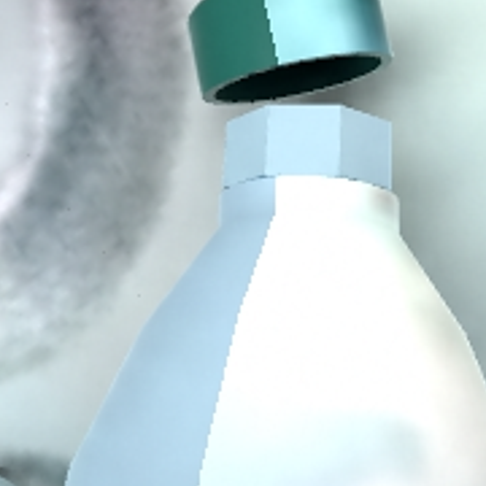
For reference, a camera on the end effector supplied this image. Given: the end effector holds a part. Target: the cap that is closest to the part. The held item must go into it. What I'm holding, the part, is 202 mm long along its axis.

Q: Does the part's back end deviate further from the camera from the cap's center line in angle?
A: no

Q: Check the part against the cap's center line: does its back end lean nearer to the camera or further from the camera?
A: nearer

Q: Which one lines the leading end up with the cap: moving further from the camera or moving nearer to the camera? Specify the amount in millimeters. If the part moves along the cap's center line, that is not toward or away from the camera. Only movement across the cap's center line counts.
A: Unclear from this view: probably between 4.0 mm further and 15.0 mm further. I'd look again from closer, or from another side.

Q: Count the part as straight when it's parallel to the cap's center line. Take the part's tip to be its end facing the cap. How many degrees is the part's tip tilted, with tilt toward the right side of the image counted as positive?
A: 13.6°

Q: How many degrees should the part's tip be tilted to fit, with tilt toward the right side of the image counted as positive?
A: -13.6°
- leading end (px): (312, 133)
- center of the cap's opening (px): (299, 80)
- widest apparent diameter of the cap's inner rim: 171 px
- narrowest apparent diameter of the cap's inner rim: 31 px
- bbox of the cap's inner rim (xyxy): [214, 55, 382, 102]
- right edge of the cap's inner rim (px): (383, 62)
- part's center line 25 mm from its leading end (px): (306, 281)
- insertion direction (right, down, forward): [-0.22, -0.97, 0.09]
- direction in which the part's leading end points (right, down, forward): [0.00, -0.95, 0.32]
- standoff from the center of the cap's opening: 10.3 mm
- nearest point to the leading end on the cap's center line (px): (311, 137)
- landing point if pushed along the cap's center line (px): (298, 74)
